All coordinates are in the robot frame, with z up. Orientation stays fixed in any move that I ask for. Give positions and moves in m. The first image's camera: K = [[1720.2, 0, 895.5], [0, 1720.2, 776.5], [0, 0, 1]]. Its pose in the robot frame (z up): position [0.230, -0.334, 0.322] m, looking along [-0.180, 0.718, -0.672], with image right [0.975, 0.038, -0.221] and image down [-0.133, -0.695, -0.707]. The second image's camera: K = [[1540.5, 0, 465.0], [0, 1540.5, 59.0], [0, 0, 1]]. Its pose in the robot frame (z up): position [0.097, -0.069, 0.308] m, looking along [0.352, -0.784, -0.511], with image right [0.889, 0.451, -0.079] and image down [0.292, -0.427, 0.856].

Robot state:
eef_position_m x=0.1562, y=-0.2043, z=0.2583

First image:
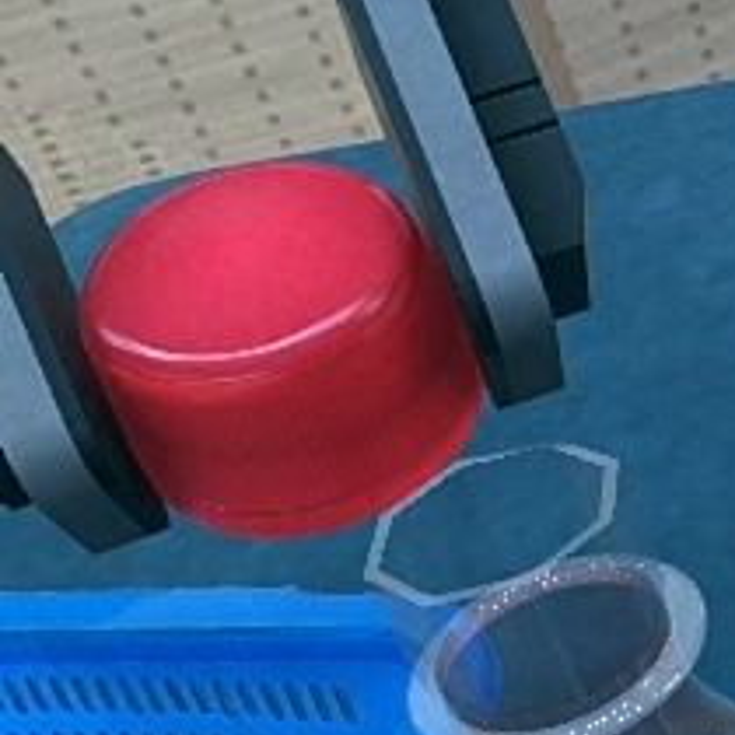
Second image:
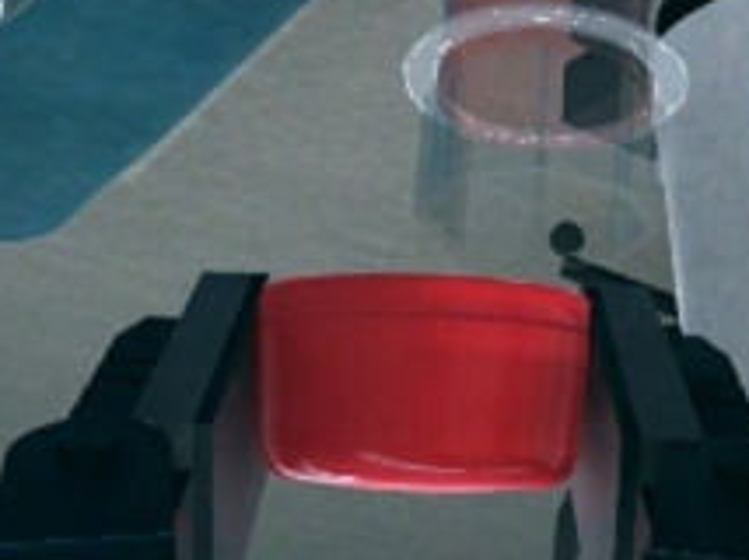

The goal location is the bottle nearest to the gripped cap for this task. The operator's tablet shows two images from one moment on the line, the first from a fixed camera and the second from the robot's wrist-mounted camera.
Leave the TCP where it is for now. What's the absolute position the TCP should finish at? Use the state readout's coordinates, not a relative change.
x=0.1562, y=-0.2043, z=0.2583
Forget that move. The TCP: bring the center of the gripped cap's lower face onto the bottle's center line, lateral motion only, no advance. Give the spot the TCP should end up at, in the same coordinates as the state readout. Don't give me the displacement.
x=0.1696, y=-0.2075, z=0.2583
